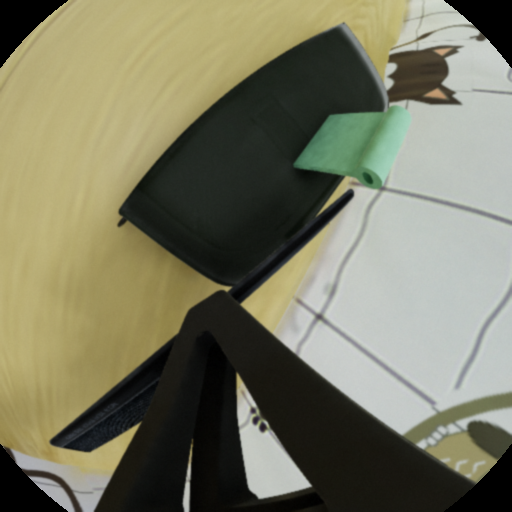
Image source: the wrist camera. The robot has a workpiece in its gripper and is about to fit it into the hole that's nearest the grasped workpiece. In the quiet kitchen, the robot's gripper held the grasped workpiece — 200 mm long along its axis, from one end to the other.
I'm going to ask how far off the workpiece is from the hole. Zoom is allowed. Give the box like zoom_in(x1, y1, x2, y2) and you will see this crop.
zoom_in(280, 130, 420, 270)
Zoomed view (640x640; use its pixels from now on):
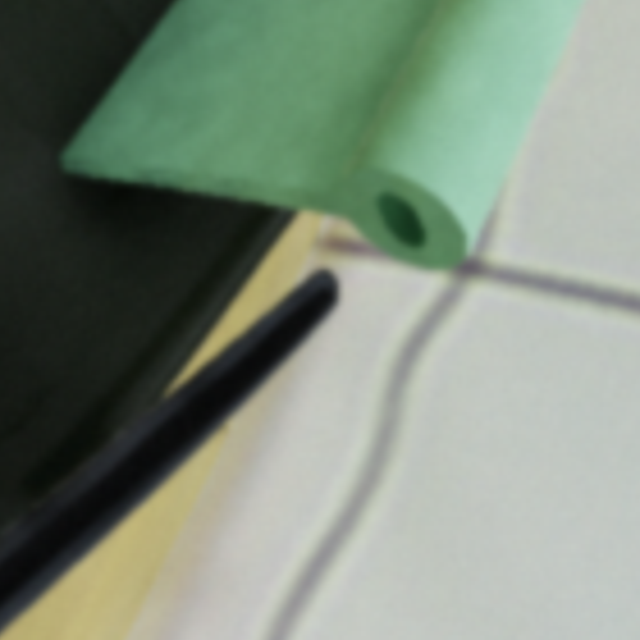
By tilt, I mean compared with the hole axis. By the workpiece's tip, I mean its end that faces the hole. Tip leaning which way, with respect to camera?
Away from the camera.
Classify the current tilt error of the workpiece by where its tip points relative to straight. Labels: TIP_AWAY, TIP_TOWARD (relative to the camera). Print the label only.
TIP_AWAY
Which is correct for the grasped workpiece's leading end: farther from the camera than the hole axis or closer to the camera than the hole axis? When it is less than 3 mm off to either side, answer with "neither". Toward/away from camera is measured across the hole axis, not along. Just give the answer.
neither
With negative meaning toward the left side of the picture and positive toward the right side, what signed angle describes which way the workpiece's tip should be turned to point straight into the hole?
-13°
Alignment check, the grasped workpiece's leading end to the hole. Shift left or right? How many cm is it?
right, 0.25 cm
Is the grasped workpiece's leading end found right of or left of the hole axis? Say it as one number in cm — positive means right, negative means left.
-0.25
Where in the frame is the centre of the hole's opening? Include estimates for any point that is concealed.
[401, 221]
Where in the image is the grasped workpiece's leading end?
[334, 282]
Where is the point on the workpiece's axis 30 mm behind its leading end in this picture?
[99, 492]
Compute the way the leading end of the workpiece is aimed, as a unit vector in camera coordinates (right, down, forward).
[0.76, -0.64, 0.16]
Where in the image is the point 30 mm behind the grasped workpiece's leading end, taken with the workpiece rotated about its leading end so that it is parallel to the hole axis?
[157, 569]
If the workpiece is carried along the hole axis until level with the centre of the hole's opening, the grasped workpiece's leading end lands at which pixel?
[376, 208]
